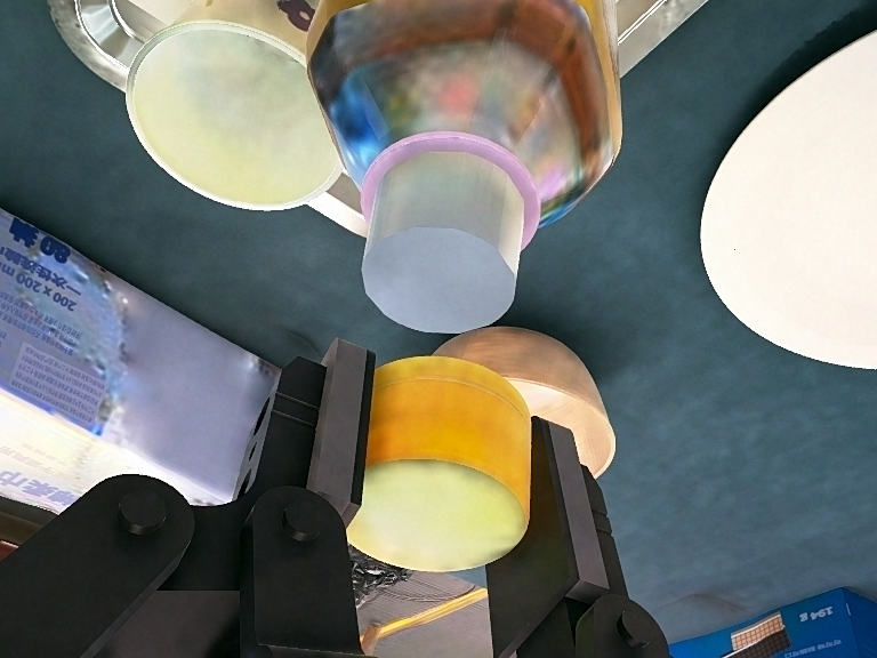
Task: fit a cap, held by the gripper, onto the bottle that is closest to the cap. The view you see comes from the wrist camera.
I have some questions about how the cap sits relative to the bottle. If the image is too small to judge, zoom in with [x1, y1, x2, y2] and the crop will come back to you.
[230, 120, 700, 590]
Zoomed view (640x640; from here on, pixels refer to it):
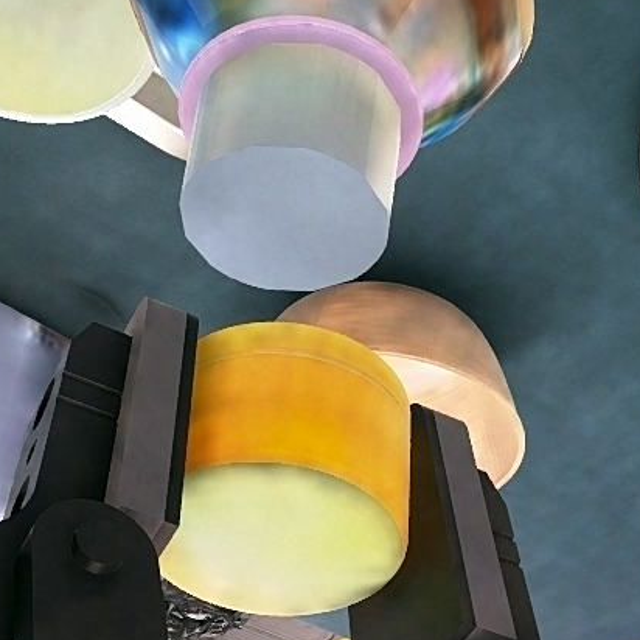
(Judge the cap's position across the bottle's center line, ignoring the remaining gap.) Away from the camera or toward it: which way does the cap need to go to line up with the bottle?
toward
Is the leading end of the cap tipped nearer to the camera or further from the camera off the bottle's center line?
further
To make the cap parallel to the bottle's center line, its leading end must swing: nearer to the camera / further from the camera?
nearer
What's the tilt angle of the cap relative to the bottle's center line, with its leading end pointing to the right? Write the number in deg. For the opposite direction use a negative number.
-1
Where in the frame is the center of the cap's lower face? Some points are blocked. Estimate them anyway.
(283, 409)
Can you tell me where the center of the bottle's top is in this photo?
(283, 223)
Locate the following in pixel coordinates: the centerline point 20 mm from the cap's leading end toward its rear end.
(271, 542)
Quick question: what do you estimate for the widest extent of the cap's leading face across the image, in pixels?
252 px
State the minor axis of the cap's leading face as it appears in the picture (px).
164 px
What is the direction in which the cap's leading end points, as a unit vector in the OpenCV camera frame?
[0.07, -0.69, 0.72]
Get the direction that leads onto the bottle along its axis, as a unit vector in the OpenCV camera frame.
[0.11, -0.76, 0.64]
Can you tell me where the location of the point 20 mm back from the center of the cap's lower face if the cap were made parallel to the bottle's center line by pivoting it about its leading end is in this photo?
(265, 551)
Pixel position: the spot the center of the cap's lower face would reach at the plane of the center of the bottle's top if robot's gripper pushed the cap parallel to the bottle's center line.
(297, 300)
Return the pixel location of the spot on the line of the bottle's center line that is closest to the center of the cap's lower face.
(267, 334)
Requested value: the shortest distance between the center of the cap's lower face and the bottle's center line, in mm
15.3 mm
